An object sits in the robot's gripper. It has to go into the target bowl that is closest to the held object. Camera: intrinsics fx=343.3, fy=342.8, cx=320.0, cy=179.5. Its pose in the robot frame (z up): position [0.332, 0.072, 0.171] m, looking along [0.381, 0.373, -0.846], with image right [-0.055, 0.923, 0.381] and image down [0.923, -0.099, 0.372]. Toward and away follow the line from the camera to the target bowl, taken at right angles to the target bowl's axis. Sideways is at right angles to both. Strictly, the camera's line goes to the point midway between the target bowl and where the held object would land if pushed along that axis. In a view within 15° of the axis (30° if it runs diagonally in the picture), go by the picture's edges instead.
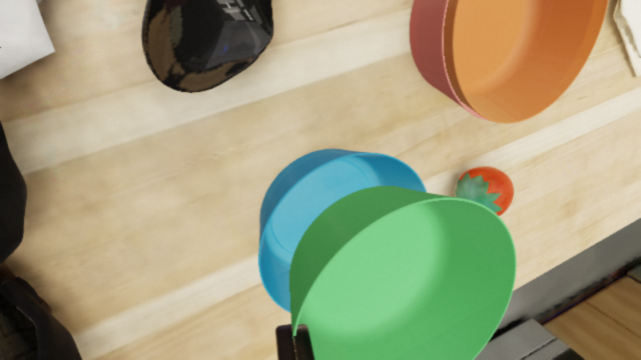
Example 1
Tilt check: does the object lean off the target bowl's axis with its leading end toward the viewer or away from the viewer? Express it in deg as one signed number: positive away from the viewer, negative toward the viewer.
+3

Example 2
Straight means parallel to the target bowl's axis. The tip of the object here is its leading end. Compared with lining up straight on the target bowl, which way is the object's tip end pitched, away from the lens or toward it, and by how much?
Away from the lens, 3°

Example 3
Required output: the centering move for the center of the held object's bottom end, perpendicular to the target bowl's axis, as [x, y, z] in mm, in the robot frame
[-1.0, -0.4, 0.0]

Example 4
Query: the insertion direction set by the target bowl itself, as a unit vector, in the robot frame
[0.00, 0.00, -1.00]

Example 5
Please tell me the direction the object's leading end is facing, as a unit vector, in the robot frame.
[0.05, 0.03, -1.00]

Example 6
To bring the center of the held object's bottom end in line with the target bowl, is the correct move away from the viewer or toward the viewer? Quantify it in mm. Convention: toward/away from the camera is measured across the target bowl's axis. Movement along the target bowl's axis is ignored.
1 mm toward

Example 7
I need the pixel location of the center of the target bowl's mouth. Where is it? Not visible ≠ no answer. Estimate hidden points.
(351, 242)

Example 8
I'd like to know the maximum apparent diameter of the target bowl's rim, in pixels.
187

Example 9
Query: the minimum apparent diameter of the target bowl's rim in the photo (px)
139

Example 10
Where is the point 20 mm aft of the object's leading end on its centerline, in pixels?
(385, 282)

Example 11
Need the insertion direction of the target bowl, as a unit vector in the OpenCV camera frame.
[-0.38, -0.37, 0.85]

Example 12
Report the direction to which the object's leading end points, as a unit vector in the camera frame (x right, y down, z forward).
[-0.35, -0.33, 0.88]

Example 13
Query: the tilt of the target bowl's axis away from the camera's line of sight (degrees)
43

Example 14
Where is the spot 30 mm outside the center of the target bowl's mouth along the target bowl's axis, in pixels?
(376, 270)

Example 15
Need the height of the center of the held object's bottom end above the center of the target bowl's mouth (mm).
20

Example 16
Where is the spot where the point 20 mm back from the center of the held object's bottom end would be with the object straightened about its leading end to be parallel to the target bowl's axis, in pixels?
(386, 283)

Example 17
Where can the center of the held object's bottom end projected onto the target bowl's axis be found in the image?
(367, 260)

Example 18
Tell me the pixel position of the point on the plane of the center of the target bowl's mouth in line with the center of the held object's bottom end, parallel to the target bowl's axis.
(352, 243)
